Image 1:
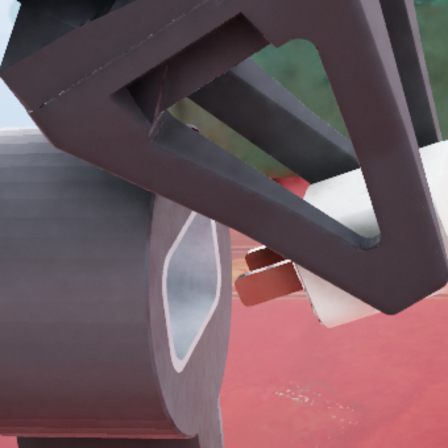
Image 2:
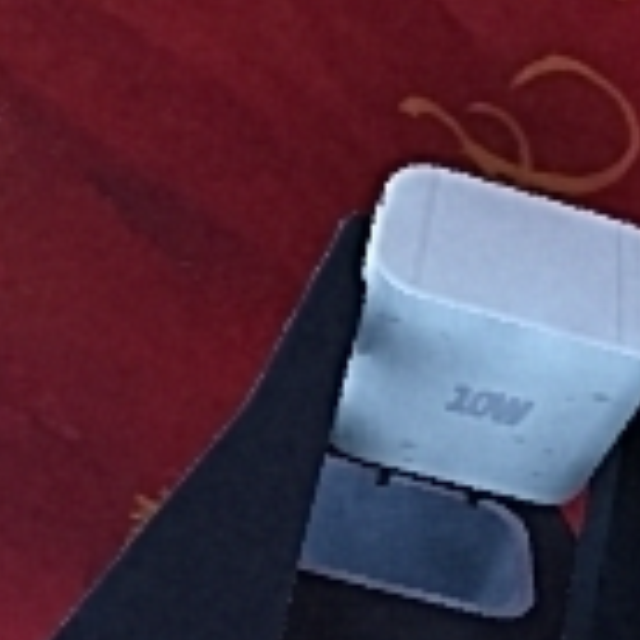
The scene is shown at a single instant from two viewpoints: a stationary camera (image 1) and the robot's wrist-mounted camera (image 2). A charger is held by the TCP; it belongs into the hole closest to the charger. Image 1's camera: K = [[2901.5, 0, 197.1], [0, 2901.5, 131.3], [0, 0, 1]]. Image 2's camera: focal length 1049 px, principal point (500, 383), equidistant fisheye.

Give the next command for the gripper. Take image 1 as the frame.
Tilt the charger's tail end 17.0° toward the bottom of the picture and 3.4° to the far side, pivoting on its leading end. Then slide it straight in.
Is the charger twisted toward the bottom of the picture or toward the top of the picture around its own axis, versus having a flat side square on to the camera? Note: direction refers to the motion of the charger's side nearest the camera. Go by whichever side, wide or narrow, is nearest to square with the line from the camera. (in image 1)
down
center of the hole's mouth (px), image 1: (192, 280)
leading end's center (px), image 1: (244, 279)
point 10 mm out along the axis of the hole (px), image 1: (241, 280)
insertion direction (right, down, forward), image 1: [-0.96, 0.02, 0.27]
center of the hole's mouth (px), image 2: (403, 532)
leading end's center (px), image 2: (427, 480)
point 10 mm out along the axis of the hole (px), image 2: (425, 482)
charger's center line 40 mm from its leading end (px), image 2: (517, 292)
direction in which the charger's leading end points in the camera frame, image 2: [-0.30, 0.59, 0.75]
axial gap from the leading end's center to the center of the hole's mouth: 10.6 mm
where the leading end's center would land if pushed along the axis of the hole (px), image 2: (403, 533)
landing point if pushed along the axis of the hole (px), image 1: (192, 280)
